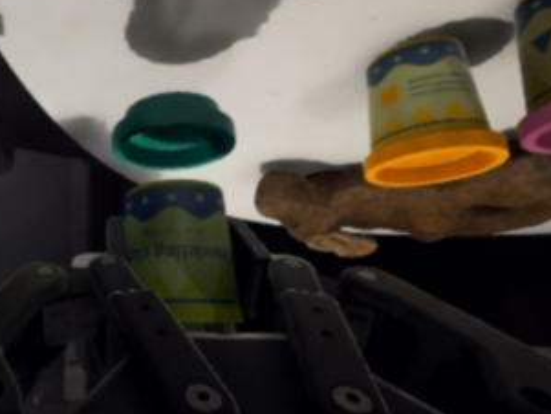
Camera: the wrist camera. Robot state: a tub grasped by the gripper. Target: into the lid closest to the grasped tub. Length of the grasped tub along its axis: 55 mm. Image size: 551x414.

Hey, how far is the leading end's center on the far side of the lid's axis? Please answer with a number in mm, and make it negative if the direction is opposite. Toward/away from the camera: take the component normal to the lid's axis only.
-5.9
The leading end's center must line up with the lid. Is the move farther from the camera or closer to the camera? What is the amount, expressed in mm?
5.9 mm farther
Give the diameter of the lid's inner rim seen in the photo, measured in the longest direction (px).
105
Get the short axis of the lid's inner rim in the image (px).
40
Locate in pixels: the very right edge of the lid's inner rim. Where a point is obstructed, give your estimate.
(226, 147)
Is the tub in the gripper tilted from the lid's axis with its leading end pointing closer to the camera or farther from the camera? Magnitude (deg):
0°
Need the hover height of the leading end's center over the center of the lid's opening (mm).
20.7
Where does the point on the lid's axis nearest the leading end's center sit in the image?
(173, 197)
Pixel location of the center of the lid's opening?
(172, 150)
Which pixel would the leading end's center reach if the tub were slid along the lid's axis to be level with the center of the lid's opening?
(171, 144)
